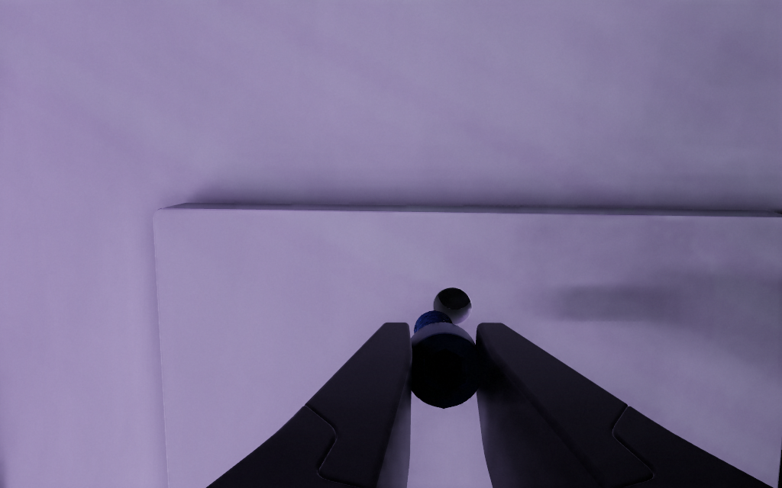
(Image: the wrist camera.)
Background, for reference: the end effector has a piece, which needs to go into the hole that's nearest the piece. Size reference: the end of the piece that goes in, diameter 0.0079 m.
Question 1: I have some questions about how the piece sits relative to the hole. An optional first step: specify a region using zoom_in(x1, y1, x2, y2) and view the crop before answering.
zoom_in(370, 270, 520, 420)
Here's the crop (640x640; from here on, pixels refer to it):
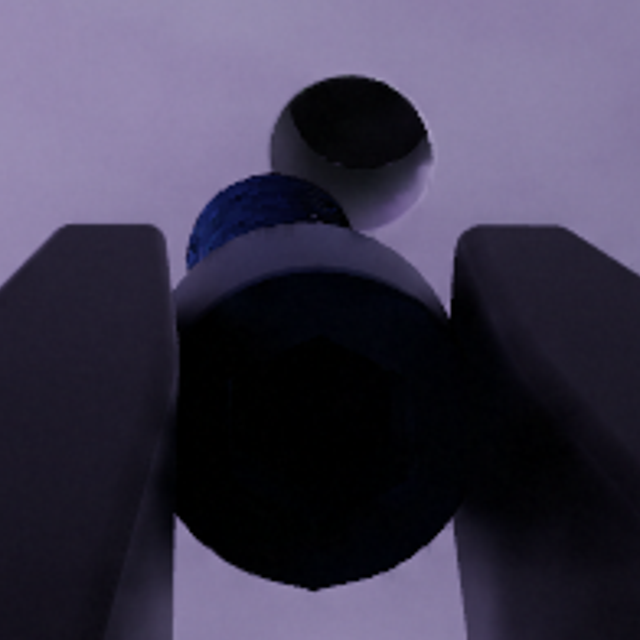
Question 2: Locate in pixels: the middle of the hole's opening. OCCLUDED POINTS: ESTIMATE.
(351, 154)
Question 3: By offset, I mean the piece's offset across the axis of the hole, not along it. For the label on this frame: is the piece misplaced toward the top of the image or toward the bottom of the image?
Top
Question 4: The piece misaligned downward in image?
No
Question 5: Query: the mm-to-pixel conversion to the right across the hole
18.1
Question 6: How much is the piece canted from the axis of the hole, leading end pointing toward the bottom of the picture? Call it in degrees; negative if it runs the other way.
+3
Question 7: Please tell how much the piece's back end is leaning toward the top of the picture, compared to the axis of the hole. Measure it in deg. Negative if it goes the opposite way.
+3
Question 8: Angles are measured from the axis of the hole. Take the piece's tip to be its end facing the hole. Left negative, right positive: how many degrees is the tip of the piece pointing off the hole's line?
-8°
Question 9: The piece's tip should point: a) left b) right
b
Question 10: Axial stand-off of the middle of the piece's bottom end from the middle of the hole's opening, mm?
Unclear when looking along the axis: roughly 17 to 34 mm. A side view would settle it.
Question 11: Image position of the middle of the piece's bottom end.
(271, 253)
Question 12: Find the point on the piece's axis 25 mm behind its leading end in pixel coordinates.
(311, 409)
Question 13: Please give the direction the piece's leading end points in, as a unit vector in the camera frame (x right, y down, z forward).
[0.00, -0.11, 0.99]
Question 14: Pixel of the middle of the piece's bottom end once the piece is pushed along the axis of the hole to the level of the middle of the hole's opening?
(305, 124)
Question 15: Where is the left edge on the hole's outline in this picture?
(271, 151)
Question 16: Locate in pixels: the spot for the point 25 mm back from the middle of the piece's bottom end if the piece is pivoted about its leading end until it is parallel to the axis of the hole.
(222, 437)
